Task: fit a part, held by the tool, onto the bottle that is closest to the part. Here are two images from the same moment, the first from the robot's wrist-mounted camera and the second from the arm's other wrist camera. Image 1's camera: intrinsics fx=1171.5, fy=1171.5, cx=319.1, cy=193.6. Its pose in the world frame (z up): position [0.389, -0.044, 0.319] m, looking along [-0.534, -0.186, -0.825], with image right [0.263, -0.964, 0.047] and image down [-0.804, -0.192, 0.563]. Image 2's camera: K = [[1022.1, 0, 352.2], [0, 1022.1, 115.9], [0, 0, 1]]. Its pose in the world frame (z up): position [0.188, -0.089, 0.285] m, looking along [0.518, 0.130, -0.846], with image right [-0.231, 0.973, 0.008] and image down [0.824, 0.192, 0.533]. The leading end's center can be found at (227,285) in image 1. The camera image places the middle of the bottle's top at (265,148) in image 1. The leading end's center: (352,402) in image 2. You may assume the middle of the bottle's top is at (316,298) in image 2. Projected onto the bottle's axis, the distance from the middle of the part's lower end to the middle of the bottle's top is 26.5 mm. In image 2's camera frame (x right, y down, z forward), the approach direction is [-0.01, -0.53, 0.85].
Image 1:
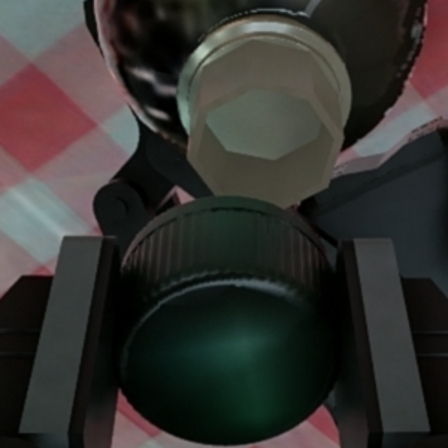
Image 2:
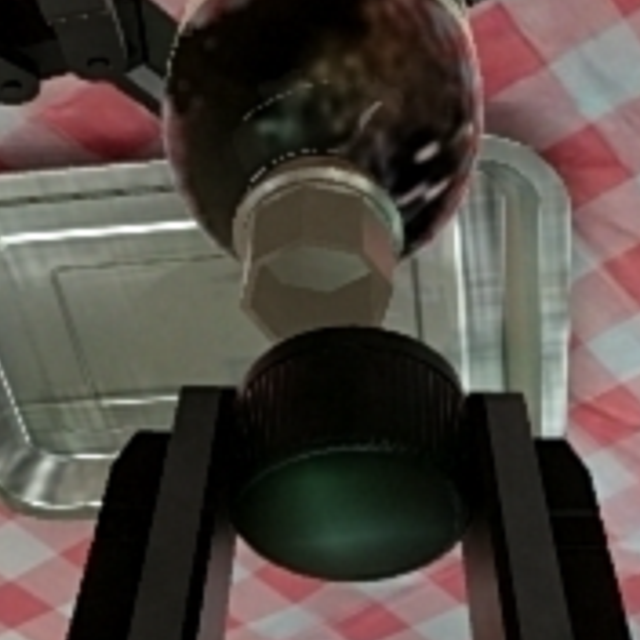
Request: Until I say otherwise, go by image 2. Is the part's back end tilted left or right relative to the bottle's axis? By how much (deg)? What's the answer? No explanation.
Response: left, 1°
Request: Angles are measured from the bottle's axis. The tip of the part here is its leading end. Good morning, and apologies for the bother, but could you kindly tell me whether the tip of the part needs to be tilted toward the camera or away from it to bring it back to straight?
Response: Away
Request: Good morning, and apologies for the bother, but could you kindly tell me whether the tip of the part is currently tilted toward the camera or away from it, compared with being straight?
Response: Toward
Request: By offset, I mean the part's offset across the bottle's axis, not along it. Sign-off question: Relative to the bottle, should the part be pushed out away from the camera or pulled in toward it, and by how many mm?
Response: Out away from the camera, 6.0 mm
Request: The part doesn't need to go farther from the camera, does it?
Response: Yes, it does.
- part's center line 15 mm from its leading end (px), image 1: (227,354)
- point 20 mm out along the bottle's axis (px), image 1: (266,223)
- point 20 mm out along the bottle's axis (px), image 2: (313,396)
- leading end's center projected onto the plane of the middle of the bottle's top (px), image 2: (350,269)
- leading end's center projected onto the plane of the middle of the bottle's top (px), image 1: (230,180)
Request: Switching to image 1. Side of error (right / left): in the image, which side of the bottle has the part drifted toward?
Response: Left
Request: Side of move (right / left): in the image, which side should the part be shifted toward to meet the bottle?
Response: Right
